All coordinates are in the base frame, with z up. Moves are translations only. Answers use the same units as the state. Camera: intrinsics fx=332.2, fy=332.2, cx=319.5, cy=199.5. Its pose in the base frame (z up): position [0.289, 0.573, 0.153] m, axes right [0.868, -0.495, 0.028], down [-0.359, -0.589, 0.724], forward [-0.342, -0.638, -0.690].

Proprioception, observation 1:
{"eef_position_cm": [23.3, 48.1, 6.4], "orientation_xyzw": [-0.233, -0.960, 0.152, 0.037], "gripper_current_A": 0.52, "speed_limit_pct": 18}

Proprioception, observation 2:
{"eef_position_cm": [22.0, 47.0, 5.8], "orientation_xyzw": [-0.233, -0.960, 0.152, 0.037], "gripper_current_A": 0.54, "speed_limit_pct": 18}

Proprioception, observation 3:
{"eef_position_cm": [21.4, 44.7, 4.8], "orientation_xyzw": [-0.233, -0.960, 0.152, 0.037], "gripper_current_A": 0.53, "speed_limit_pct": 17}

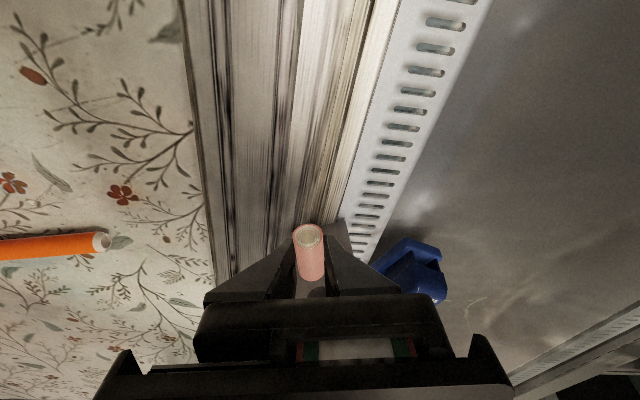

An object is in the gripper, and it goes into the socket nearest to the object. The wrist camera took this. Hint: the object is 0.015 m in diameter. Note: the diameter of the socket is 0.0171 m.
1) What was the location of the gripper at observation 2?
[22.0, 47.0, 5.8]
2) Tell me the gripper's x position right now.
21.4
